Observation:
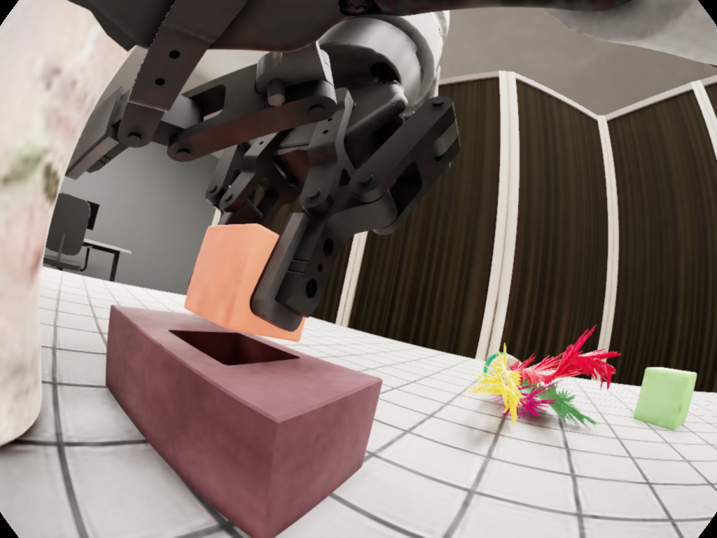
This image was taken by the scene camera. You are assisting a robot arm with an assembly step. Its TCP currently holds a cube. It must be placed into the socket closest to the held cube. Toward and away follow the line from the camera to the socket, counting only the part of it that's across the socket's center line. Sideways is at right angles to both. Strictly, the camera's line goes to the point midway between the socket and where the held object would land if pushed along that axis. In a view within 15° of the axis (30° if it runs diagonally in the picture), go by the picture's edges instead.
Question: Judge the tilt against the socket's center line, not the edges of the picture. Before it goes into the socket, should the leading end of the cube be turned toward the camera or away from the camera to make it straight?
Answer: away
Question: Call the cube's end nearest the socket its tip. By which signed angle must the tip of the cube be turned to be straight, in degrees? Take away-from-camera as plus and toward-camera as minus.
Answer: +5°
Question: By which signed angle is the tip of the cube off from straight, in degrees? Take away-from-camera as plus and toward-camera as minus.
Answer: -5°
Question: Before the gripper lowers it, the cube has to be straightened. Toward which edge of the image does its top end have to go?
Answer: Left
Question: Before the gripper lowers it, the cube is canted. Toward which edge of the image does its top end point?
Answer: Right
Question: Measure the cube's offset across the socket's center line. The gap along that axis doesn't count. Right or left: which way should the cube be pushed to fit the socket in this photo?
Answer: It should be pushed to the left.
